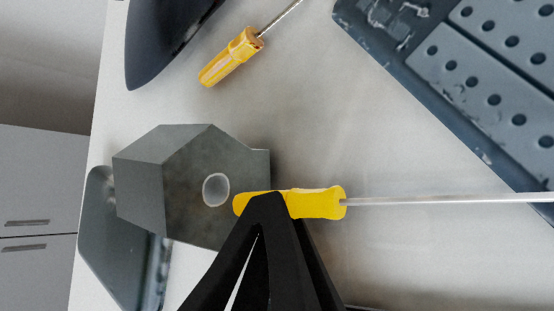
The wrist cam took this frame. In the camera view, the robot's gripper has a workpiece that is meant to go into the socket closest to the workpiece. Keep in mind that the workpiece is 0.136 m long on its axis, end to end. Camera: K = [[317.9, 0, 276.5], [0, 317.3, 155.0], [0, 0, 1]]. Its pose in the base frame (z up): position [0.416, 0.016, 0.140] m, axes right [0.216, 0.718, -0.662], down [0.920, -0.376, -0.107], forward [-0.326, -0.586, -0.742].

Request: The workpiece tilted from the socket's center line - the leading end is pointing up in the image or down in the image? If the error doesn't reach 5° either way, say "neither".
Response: down
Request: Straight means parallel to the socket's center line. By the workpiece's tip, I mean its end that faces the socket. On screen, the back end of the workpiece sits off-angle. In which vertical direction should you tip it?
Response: Down
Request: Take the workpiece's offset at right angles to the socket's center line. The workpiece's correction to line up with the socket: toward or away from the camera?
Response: Toward
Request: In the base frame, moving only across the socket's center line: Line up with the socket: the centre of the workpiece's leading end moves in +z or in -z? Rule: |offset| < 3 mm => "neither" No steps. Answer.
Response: +z
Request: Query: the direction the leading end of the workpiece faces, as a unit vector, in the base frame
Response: [-0.26, -0.96, 0.11]
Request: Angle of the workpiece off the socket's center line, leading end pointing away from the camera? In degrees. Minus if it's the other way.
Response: -4.7
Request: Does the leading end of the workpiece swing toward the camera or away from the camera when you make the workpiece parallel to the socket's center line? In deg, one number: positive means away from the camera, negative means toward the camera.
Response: 4.7
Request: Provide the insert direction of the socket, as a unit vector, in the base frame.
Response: [-0.43, -0.90, 0.00]
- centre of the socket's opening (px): (216, 189)
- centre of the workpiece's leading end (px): (238, 204)
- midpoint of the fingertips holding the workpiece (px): (274, 201)
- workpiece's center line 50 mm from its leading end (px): (337, 202)
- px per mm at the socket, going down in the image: 2.2
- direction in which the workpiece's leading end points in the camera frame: [-0.82, 0.11, 0.56]
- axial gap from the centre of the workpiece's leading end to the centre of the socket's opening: 6.7 mm
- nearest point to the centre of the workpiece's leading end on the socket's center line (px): (225, 191)
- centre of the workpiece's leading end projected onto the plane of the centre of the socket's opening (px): (229, 202)
